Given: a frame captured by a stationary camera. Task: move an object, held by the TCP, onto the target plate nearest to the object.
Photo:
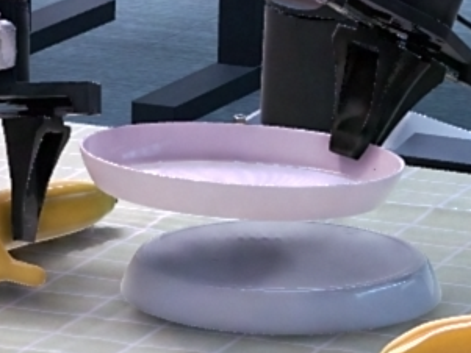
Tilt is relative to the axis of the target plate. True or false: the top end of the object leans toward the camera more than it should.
False
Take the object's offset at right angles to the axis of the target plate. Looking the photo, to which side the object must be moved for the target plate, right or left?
Right
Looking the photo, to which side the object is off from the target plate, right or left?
Left
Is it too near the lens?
Yes
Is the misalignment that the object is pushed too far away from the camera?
No
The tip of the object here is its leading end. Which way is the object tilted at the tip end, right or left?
Left
